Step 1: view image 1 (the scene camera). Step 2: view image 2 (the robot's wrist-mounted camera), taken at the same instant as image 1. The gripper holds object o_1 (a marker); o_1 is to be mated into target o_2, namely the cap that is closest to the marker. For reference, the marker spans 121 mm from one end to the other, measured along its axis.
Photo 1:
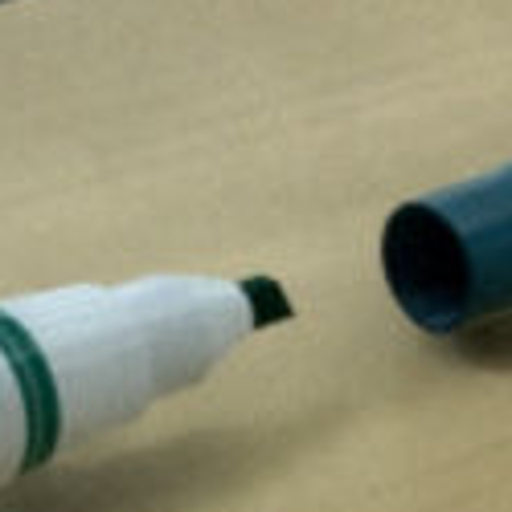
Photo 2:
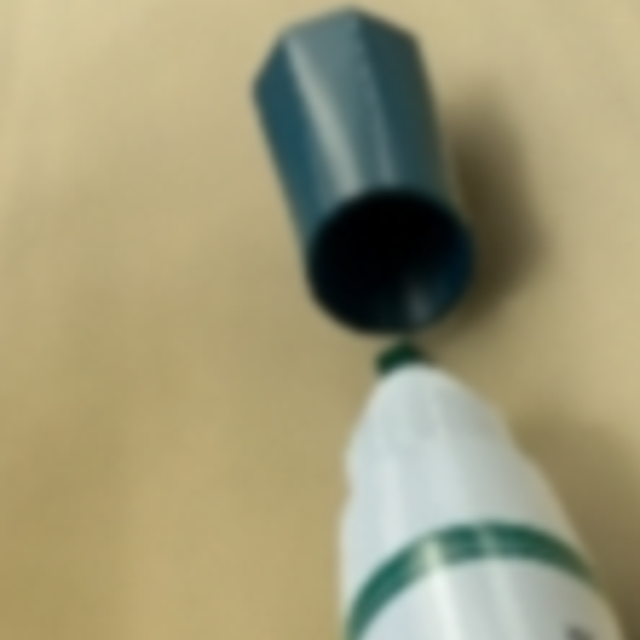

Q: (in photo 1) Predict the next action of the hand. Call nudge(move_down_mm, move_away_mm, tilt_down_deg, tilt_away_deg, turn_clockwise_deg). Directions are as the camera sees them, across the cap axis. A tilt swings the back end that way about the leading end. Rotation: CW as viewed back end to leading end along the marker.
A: nudge(1.7, 1.0, 0, 0, 0)

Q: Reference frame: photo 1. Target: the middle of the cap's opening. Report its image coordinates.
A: (427, 267)

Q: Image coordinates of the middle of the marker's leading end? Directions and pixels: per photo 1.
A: (288, 300)

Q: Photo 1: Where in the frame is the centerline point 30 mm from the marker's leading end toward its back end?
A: (63, 378)

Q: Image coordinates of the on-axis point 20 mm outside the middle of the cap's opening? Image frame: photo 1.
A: (283, 319)

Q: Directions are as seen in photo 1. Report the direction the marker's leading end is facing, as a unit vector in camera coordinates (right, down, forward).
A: [0.76, -0.27, 0.60]

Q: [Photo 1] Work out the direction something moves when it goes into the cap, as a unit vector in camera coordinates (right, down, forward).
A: [0.76, -0.27, 0.59]

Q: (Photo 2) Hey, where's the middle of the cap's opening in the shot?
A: (390, 262)

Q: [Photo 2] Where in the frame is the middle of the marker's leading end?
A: (408, 361)

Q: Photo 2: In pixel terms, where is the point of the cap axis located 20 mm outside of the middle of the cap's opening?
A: (423, 383)

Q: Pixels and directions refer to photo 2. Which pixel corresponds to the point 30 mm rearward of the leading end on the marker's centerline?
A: (466, 577)

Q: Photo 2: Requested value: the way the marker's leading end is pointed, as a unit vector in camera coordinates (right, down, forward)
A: [-0.20, -0.50, 0.84]

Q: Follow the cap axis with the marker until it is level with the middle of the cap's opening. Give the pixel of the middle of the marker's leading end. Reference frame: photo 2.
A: (377, 246)

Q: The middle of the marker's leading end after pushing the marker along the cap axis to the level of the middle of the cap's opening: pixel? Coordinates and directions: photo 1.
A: (427, 250)
